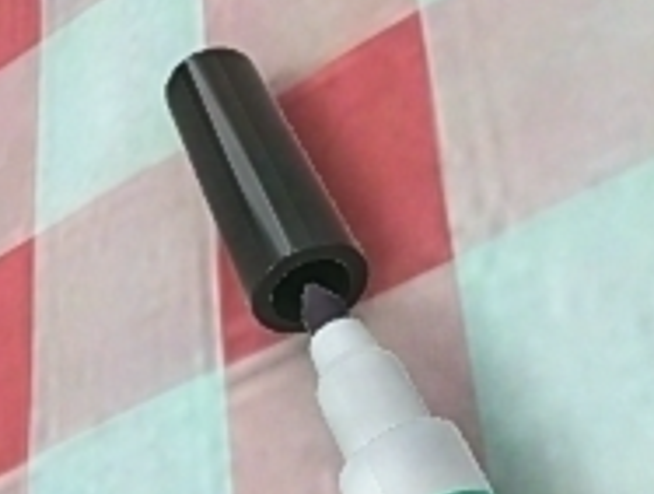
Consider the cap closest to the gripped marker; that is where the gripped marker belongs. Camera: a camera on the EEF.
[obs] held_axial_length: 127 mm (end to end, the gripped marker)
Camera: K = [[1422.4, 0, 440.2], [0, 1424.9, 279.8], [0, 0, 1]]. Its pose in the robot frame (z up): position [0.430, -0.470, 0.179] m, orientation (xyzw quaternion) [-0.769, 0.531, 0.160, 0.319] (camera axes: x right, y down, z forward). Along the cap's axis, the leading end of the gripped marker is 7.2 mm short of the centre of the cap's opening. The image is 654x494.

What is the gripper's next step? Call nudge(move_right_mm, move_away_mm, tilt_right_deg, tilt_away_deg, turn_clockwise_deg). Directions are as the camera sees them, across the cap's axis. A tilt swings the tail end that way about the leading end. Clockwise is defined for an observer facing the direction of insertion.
nudge(-0.1, 9.8, -1, -4, 0)
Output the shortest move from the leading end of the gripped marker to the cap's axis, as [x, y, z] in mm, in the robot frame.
[-3.7, 2.4, -8.7]
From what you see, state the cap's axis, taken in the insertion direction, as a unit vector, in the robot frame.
[0.54, 0.84, 0.00]
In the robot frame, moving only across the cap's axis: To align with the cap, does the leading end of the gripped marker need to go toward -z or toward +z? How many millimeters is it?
8.7 mm -z
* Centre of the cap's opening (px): [311, 291]
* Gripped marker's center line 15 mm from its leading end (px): [358, 380]
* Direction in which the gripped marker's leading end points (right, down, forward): [-0.43, -0.72, 0.54]
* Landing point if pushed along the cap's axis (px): [290, 245]
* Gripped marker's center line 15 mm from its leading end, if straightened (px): [354, 377]
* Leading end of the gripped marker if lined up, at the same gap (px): [330, 330]
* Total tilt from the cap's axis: 4°
